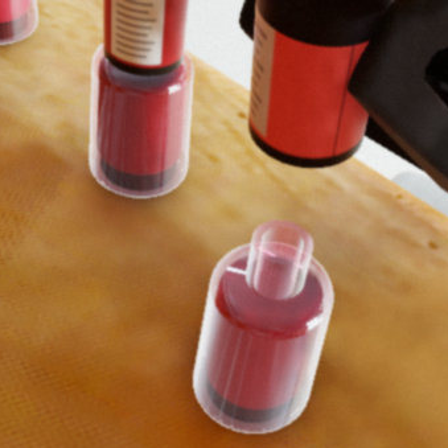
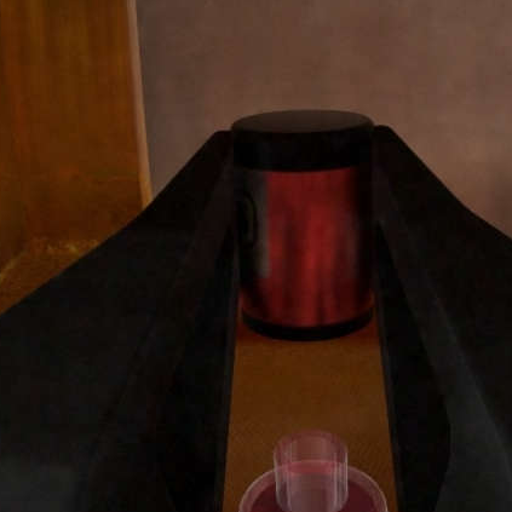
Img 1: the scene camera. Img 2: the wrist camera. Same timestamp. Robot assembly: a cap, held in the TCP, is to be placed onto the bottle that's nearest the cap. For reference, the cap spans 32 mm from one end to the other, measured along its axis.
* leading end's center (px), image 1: (306, 127)

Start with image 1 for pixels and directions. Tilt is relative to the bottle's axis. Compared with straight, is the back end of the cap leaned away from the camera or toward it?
Toward the camera

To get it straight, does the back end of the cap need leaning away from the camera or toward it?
Away from the camera

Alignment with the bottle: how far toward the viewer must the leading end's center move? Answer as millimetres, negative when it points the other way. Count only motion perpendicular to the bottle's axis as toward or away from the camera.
0.5
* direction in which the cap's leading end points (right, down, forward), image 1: [-0.11, 0.63, 0.77]
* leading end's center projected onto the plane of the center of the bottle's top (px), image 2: (313, 452)
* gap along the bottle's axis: 30.1 mm
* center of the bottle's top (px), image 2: (310, 451)
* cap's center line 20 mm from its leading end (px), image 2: (304, 194)
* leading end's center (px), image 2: (307, 312)
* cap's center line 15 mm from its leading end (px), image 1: (315, 62)
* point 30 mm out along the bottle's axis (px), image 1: (307, 129)
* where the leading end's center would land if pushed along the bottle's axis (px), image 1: (281, 239)
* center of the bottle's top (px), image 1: (283, 241)
